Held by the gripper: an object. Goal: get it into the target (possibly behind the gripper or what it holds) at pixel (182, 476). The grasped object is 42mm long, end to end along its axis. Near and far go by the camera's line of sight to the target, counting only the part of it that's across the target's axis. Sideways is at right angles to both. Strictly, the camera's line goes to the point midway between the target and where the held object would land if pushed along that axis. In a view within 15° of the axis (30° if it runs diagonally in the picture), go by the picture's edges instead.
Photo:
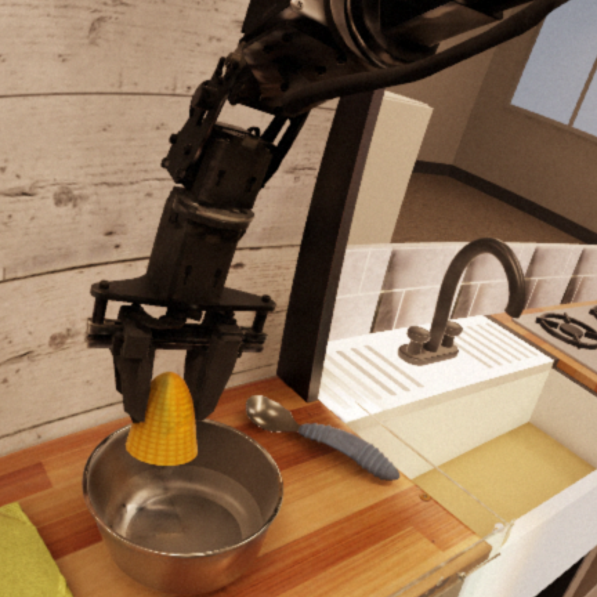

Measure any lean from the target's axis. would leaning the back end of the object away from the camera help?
no

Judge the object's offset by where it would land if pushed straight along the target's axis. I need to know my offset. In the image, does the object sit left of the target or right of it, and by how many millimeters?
Left of it, 12 mm

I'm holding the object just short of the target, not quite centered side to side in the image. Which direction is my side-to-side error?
Leftward.

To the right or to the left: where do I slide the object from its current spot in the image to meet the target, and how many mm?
To the right, 12 mm

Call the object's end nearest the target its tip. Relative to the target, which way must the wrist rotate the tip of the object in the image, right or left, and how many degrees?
Right, 6 degrees

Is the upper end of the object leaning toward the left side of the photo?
No

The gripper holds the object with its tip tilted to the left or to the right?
The tip is tilted to the left.
